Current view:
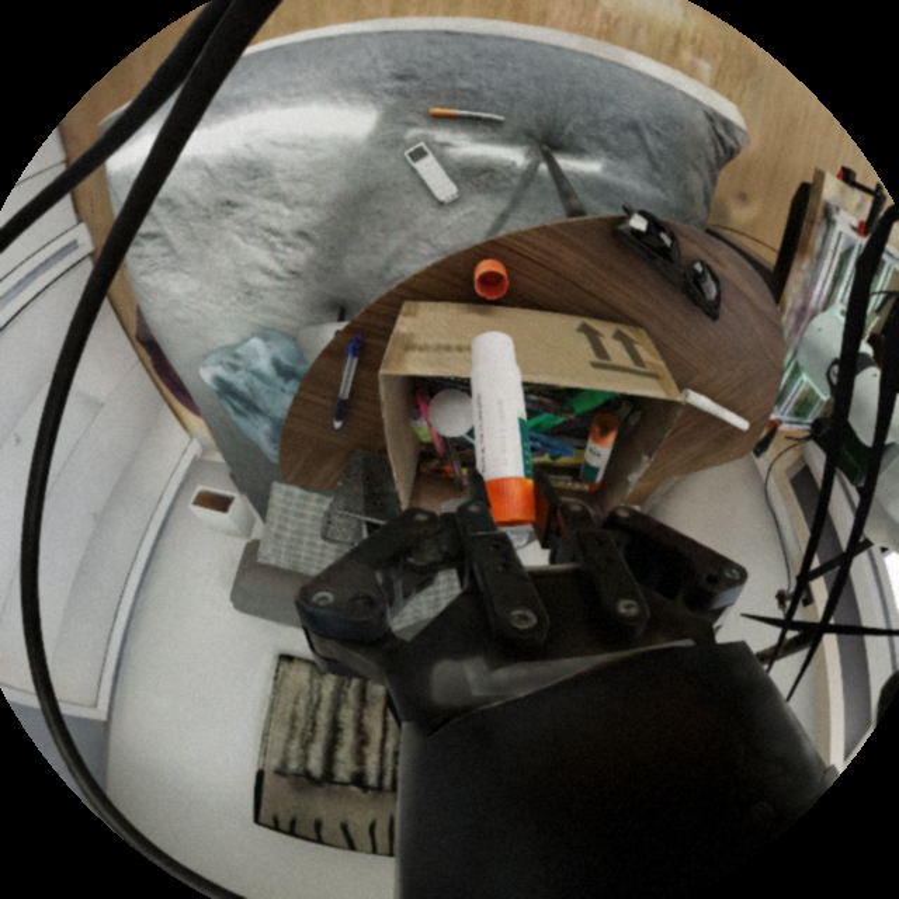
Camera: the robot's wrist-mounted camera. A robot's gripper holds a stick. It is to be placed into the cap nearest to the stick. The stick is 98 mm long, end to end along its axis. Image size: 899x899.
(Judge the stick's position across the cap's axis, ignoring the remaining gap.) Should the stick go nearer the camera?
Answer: No
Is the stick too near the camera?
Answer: Yes
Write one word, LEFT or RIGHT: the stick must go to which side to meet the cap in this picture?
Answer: RIGHT
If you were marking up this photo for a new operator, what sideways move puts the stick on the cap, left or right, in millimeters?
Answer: Right, 3.8 mm
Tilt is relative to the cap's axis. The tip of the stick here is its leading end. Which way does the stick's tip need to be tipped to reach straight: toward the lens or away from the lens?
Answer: Away from the lens, by 20°.
